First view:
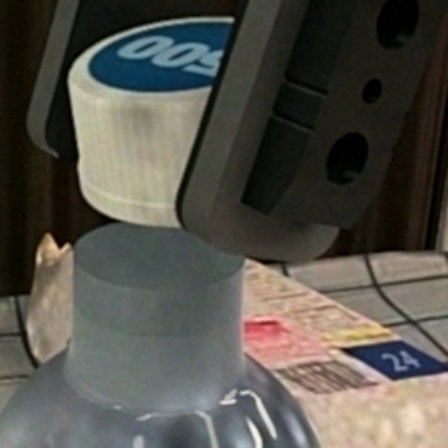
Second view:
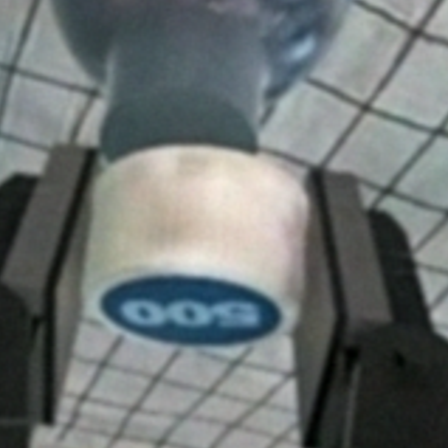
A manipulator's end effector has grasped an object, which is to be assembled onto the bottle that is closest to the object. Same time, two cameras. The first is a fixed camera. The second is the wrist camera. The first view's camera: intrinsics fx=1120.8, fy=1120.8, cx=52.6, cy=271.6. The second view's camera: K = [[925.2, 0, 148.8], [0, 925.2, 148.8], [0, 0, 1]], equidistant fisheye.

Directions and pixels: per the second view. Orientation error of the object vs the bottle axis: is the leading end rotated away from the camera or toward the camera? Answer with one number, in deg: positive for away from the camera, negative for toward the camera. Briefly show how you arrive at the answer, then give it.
If it were straight, the object would be seen about 51° from end-on
It's seen about 61° from end-on
Its tail end leans 61 - 51 = 10° away from the camera, so its leading end points toward the camera
Final answer: -10
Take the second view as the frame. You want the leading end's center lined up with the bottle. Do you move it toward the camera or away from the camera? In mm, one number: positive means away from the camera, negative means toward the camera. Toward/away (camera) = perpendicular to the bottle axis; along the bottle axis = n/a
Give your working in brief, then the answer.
The second view: leading end at (200, 204), bottle at (178, 146)
The first view: leading end at (193, 171), bottle at (158, 252)
Let g be the gap along the axis, d the offset away from the second view's camera, and s the offset to the right in the second view
s ≈ 4.1 mm
In the second view it looks 8.0 mm out along the axis: 0.74 g + 0.68 d - 0.01 s = 8.0
In the first view it looks 11.3 mm out along the axis: 0.91 g - 0.24 d - 0.33 s = 11.3
Solving: g = 13.2 mm, d = -2.6 mm
Final answer: +2.6
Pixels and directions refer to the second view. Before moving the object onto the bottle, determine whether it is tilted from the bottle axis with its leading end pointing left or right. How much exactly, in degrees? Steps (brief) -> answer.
Leading end at (200, 204)
10 mm back along its center line: (194, 267)
If it were straight, that would be at (194, 261)
The difference has a component of 0.7 px right
At about 7.24 px/mm, that's 0.7 / 7.24 = 0.1 mm
Its tail end leans asin(0.1 / 10) = 1° that way, so its leading end points left
Final answer: left, 1°
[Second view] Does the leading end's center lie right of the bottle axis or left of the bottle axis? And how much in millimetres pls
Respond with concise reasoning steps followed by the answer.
Leading end at (200, 204), bottle at (178, 146)
Gap along the axis ≈ 13.3 mm
Pushed straight on, it lands at (205, 138)
Its miss has a component of 26.8 px right
Scale that way ≈ 6.47 px/mm
Offset = 26.8 / 6.47 = 4.1 mm
Final answer: right, 4.1 mm
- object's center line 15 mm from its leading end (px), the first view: (183, 69)
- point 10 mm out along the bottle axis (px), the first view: (160, 188)
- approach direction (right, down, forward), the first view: [0.02, 0.90, 0.43]
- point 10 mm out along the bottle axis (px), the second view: (172, 195)
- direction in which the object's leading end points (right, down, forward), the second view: [0.10, -0.84, 0.54]
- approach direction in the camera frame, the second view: [0.10, -0.73, 0.67]
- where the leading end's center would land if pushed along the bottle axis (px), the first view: (189, 258)
